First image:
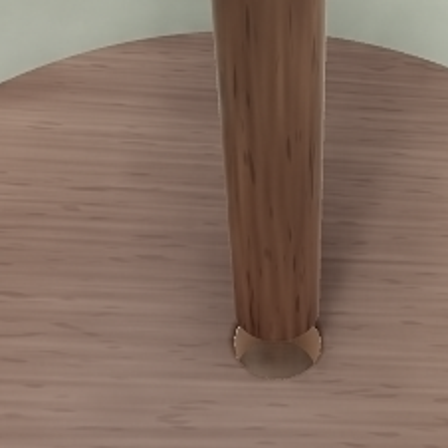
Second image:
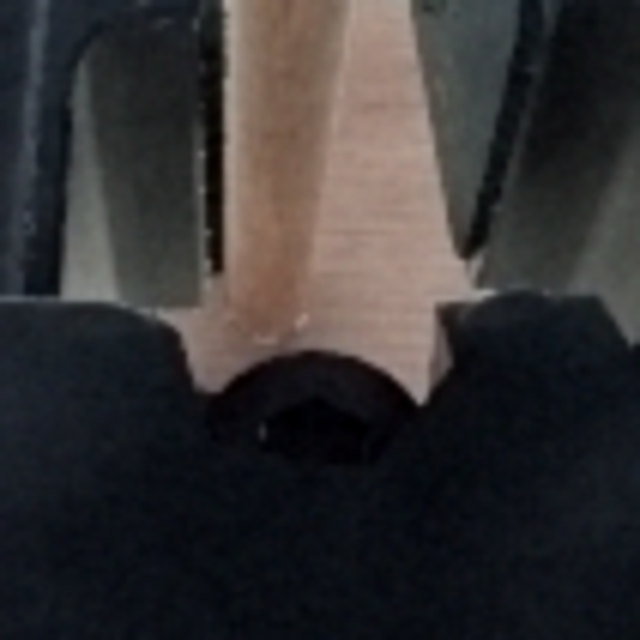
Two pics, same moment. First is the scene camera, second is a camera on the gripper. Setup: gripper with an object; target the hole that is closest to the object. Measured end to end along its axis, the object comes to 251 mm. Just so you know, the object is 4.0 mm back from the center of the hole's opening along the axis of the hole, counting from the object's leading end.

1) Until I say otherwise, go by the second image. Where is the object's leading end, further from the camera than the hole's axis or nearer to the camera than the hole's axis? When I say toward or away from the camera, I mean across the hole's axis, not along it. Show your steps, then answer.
The second image: leading end at [267, 305], hole at [266, 305]
The first image: leading end at [277, 313], hole at [277, 339]
Let g be the gap along the axis, d the offset away from the second image's camera, and s the offset to the right in the second image
s ≈ 0.0 mm
In the second image it looks 0.1 mm out along the axis: 0.44 g + 0.9 d = 0.1
In the first image it looks 3.7 mm out along the axis: 0.54 g - 0.83 d - 0.11 s = 3.7
Solving: g = 4.0 mm, d = -1.8 mm
Final answer: Nearer
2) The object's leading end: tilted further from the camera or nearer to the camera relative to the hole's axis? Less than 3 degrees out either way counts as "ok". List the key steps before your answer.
If it were straight, the object would be seen about 26° from end-on
It's seen about 16° from end-on
Its tail end leans 26 - 16 = 10° nearer to the camera, so its leading end points further from the camera
Final answer: Further
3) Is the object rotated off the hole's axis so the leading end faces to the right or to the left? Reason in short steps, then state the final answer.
Leading end at [267, 305]
50 mm back along its center line: [276, 201]
If it were straight, that would be at [263, 140]
The difference has a component of 11.2 px to the right
At about 7.85 px/mm, that's 11.2 / 7.85 = 1.4 mm
Its tail end leans asin(1.4 / 50) = 2° that way, so its leading end points to the left
Final answer: Left
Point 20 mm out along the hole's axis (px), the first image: [282, 253]
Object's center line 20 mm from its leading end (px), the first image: [274, 201]
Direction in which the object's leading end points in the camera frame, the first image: [-0.05, 0.71, 0.70]
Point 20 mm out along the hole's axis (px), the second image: [265, 249]
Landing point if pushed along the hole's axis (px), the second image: [267, 315]
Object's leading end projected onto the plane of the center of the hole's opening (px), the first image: [276, 328]
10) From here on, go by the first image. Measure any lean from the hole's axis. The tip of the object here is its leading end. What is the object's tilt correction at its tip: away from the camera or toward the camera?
The tip needs 10° away from the camera.
